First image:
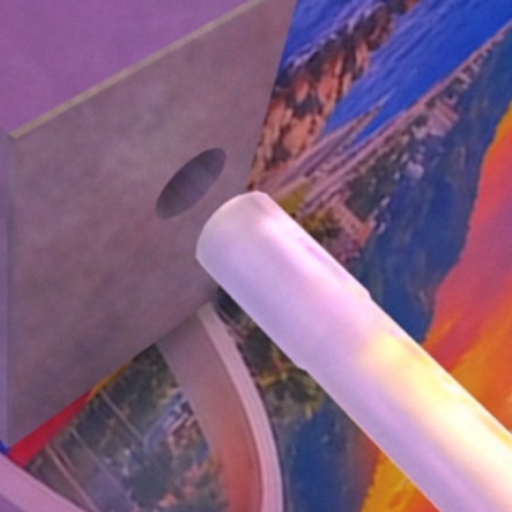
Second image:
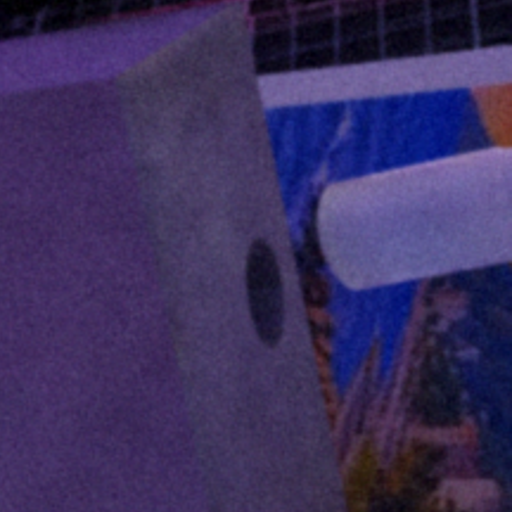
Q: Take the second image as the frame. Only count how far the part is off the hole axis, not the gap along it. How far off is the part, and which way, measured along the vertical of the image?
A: 6.1 mm toward the top

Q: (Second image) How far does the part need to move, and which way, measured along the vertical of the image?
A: 6.1 mm toward the bottom

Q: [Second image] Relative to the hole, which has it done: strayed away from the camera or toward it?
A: toward

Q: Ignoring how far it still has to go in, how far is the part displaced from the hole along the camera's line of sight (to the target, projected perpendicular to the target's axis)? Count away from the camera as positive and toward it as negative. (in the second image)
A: -6.6 mm

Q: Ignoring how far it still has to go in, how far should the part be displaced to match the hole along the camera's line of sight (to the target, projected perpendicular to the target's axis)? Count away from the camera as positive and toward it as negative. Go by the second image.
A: +6.6 mm

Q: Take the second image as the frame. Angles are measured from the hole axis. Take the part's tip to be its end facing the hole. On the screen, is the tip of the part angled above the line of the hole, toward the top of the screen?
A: No

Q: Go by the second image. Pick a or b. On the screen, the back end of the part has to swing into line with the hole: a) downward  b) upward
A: a

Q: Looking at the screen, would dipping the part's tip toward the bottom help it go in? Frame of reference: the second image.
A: No

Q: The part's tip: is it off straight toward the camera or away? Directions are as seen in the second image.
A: Away, by 6°.

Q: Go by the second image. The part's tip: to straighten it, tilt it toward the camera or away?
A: Toward, by 6°.
